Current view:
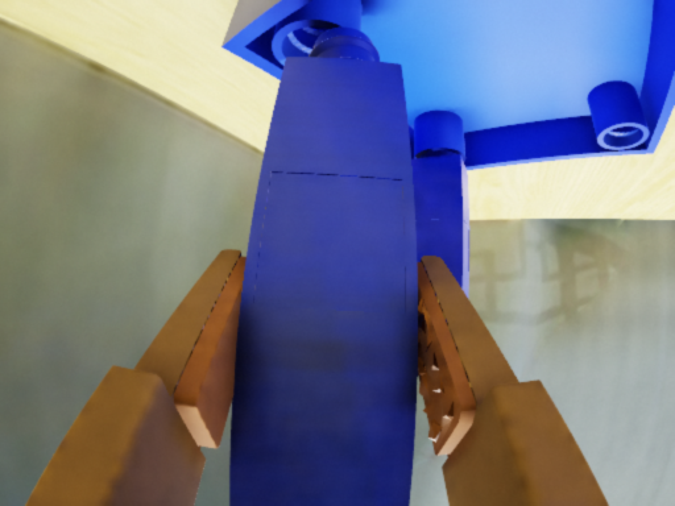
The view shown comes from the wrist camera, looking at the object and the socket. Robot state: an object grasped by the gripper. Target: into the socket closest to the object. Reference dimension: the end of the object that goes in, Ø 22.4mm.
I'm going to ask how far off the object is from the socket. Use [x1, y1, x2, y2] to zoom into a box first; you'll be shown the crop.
[90, 0, 480, 390]
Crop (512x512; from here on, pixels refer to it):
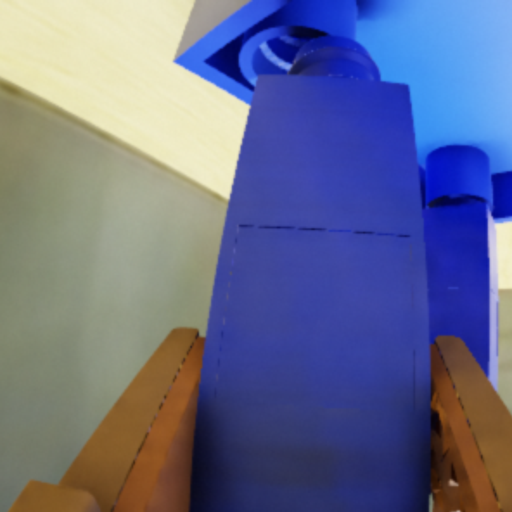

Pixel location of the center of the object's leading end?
[333, 65]

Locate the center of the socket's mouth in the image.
[296, 66]

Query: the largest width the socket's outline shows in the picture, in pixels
90 px

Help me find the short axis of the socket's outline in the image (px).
57 px

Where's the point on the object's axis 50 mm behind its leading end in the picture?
[323, 221]

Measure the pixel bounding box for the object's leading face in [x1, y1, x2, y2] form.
[293, 33, 373, 94]

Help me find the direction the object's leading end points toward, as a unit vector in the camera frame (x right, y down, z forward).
[0.05, -0.94, 0.33]

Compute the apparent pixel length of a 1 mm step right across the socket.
3.7

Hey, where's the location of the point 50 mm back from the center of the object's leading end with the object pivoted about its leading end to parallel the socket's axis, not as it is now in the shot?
[319, 244]

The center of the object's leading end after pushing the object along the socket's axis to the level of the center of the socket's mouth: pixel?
[334, 54]

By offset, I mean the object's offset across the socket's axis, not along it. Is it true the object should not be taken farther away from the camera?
No

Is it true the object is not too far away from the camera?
Yes

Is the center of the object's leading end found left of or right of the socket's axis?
Right

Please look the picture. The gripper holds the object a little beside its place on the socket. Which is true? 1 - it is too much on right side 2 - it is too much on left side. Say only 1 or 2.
1

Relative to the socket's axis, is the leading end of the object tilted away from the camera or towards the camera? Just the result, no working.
Away

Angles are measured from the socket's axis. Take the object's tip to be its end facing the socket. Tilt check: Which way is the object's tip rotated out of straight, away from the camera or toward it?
The tip is rotated 12° away from the camera.
